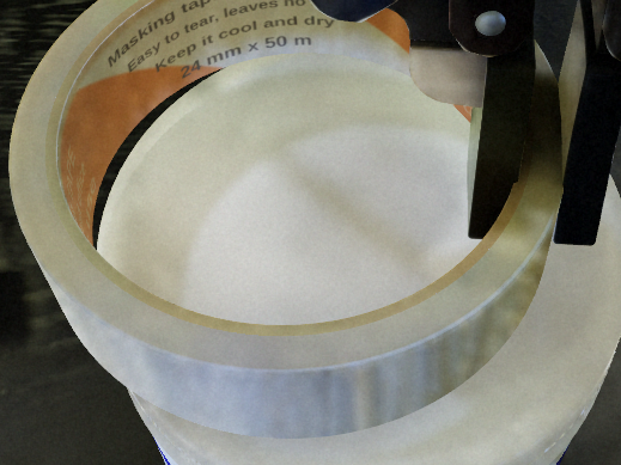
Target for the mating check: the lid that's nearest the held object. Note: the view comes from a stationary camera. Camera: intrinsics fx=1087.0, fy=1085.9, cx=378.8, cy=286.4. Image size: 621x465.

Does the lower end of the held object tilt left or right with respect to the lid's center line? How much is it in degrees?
right, 1 degree

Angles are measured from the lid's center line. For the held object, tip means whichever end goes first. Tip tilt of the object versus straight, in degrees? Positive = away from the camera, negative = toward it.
-3°

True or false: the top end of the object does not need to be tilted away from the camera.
True

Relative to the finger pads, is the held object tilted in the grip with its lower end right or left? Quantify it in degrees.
right, 1 degree

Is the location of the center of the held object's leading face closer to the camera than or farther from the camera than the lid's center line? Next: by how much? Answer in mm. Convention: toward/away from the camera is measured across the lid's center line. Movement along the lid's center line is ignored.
closer, 2.8 mm
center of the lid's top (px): (368, 221)
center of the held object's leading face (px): (300, 208)
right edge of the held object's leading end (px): (549, 198)
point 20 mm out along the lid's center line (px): (369, 162)
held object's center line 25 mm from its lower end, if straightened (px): (294, 127)
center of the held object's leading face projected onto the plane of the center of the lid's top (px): (303, 235)
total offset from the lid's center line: 13.1 mm
